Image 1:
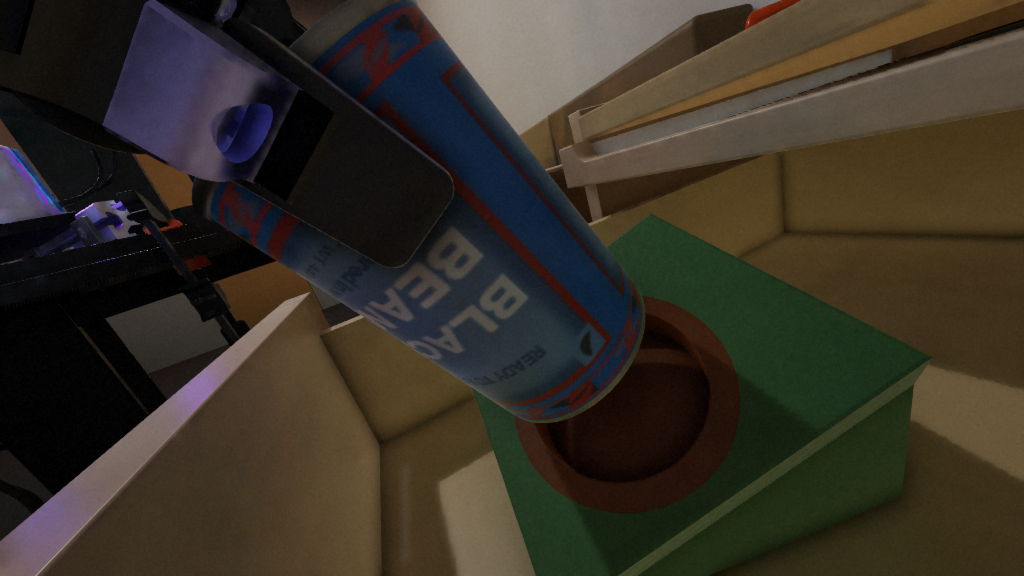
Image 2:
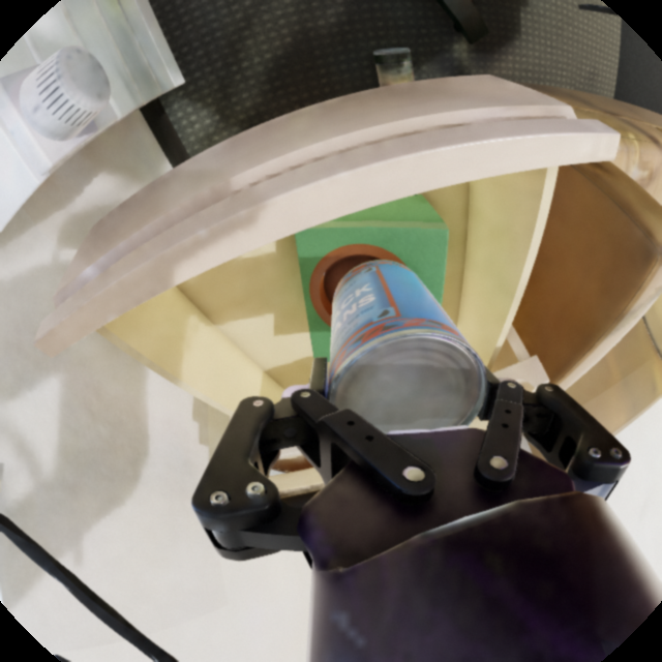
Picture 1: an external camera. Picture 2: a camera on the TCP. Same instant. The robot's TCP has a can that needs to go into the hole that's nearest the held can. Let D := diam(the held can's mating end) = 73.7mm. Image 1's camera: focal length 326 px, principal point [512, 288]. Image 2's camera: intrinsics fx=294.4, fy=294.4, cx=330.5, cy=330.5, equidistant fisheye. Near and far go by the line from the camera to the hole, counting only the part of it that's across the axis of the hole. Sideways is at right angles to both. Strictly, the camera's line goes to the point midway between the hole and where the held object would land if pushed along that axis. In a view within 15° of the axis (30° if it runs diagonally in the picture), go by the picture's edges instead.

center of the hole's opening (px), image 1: [608, 382]
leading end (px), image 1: [561, 337]
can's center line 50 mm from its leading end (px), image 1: [479, 261]
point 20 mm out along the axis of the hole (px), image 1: [592, 361]
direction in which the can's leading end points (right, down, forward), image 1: [0.65, 0.60, 0.46]
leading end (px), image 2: [380, 305]
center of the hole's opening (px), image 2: [362, 295]
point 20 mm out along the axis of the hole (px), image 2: [359, 307]
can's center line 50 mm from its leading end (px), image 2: [390, 337]
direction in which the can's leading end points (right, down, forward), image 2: [0.02, -0.47, 0.88]
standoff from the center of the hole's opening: 22.5 mm
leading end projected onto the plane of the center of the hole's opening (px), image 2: [381, 291]
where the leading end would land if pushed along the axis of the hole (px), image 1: [580, 361]
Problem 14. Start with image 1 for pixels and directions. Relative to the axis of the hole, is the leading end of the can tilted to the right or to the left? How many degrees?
right, 7 deg
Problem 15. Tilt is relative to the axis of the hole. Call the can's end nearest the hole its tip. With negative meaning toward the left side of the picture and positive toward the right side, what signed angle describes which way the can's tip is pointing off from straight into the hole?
+7°
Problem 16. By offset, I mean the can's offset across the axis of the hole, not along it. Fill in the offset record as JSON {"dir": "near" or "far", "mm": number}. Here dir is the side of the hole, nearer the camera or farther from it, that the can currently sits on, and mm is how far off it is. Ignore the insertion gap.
{"dir": "far", "mm": 16.7}
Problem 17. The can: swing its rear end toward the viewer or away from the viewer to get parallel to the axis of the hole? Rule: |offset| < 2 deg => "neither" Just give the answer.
toward
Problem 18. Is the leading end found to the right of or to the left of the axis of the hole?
left
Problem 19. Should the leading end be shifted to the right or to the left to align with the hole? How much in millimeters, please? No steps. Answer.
right, 3.9 mm
